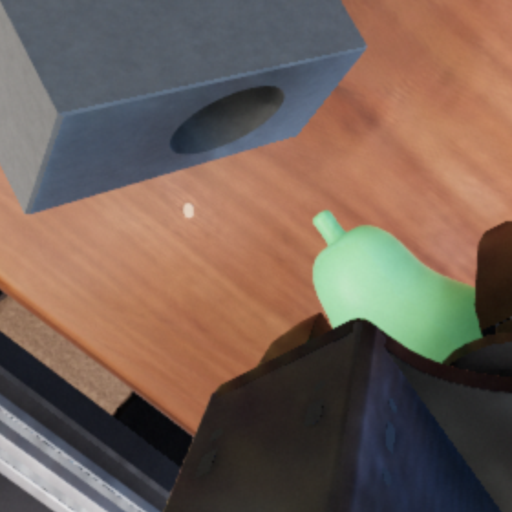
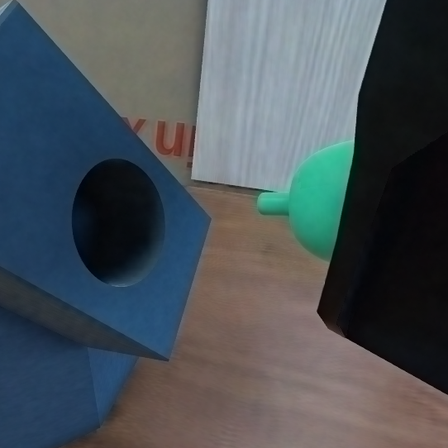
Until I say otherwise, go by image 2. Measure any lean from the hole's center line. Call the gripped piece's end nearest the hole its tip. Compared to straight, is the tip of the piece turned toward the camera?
Yes
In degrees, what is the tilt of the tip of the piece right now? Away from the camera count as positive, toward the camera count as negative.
-6.1°
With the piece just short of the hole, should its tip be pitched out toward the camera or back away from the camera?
Back away from the camera
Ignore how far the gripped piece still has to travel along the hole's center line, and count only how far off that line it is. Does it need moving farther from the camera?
No.
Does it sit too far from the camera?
Yes.
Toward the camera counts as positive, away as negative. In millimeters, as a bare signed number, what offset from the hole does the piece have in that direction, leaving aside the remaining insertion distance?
-7.6
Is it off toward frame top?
Yes
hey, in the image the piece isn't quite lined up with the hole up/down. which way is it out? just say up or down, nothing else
up
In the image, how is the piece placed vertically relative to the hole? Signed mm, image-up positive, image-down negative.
+1.4 mm
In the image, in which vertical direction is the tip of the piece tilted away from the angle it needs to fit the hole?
Up
